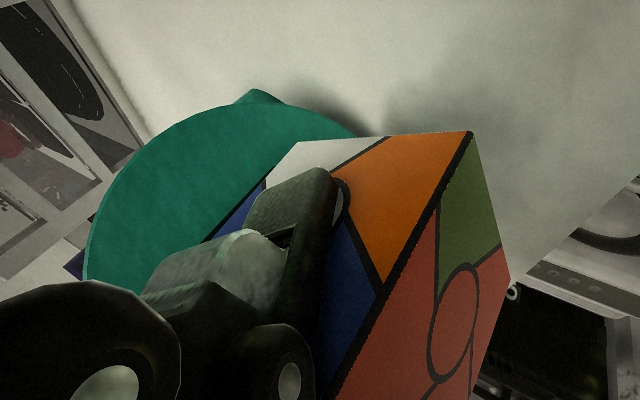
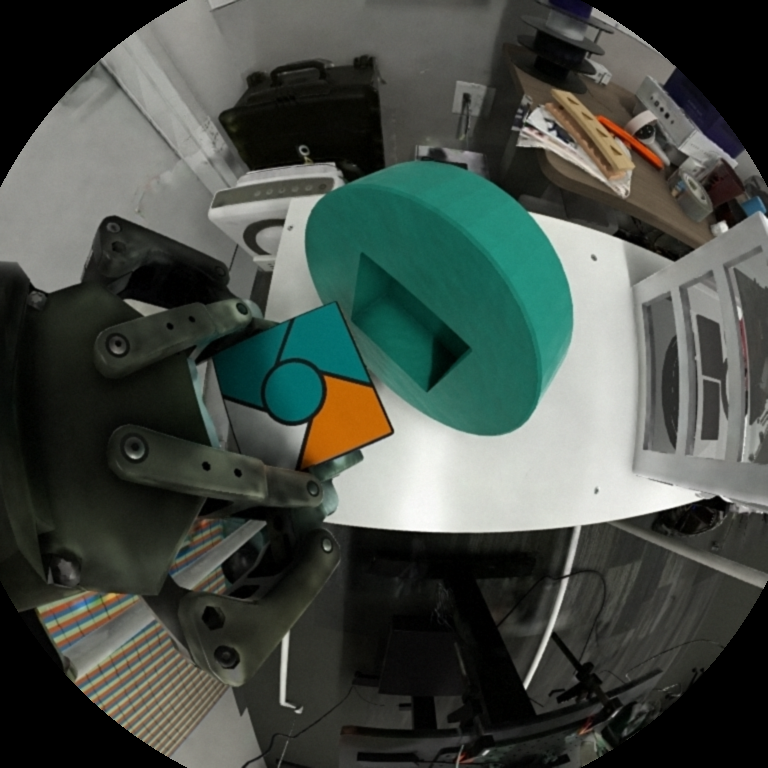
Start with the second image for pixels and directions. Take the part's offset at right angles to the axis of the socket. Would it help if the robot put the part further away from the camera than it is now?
No

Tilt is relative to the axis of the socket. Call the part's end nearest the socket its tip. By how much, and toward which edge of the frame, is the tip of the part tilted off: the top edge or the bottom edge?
20.1° toward the bottom edge

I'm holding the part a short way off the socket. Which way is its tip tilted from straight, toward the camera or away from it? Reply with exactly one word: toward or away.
toward

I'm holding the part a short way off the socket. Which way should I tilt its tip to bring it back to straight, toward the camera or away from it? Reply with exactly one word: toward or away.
away

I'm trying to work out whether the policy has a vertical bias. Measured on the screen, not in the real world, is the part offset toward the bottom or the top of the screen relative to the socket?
Bottom

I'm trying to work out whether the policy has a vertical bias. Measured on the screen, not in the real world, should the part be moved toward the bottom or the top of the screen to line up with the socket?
Top

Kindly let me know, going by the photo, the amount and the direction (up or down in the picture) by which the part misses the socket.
Down, 6 mm
